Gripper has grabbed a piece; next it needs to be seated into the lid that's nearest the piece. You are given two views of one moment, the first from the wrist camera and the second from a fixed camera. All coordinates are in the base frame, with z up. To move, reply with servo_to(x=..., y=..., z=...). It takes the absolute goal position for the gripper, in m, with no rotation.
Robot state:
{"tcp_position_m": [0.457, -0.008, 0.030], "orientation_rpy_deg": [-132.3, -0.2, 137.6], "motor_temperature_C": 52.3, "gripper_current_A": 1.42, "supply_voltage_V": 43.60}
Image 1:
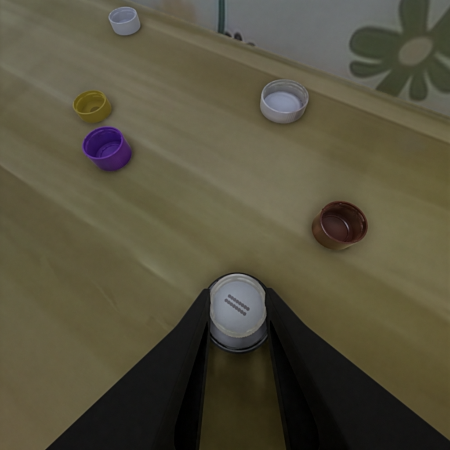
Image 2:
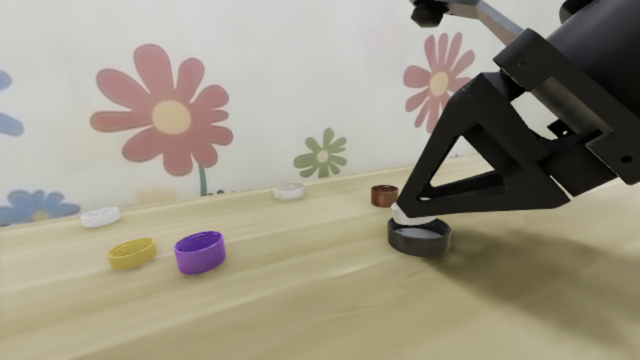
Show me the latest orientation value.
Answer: [-132.3, -0.2, 137.6]
